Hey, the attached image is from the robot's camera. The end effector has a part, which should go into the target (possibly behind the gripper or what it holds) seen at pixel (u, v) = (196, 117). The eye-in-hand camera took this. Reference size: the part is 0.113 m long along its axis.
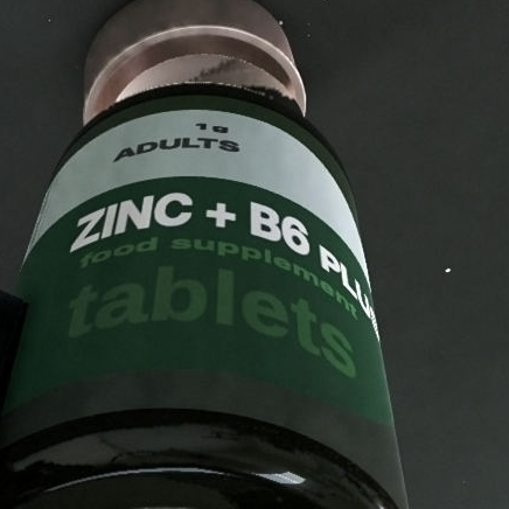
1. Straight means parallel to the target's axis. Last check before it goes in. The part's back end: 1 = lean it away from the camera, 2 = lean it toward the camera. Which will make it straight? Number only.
1
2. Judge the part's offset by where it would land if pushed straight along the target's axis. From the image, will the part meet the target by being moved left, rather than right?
Yes
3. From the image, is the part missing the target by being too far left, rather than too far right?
No
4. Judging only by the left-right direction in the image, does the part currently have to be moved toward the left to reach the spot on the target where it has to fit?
Yes
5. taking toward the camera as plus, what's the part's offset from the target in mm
-3 mm
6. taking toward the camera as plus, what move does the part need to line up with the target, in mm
+3 mm
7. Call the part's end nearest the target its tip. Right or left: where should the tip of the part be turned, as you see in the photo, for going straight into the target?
left
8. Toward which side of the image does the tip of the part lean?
Right
